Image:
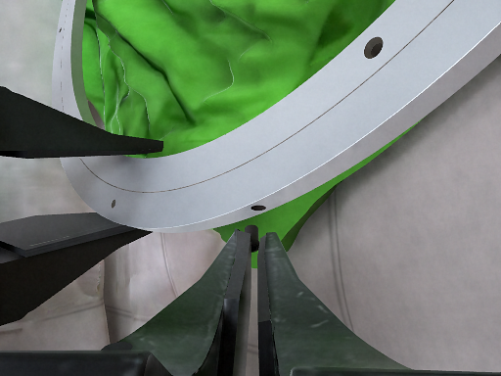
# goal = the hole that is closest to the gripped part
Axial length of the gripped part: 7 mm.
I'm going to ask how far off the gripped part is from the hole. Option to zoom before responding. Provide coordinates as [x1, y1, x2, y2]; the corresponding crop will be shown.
[210, 180, 310, 280]
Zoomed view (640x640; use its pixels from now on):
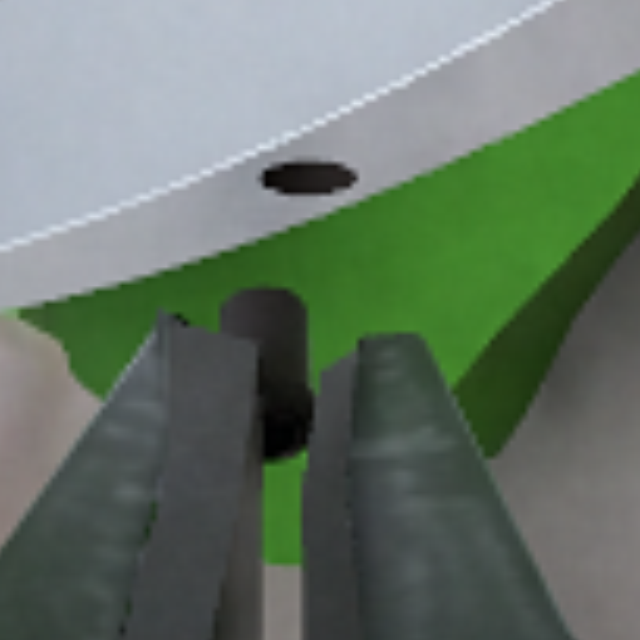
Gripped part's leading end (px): [263, 314]
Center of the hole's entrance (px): [308, 178]
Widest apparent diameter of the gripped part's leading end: 89 px
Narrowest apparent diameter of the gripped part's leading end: 56 px
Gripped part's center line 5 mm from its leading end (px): [266, 399]
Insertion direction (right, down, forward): [-0.01, -0.92, 0.40]
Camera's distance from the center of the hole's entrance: 15.5 cm
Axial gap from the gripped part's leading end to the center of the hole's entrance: 4.7 mm
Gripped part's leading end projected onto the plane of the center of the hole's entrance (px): [262, 220]
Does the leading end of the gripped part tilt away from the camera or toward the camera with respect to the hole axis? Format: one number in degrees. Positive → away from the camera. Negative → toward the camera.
20
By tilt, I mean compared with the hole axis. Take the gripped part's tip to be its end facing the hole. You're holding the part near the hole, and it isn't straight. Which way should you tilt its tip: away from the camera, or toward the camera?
toward
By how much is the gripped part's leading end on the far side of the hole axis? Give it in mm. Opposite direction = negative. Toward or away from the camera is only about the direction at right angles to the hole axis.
5.3
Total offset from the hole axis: 5.7 mm
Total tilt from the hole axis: 20°
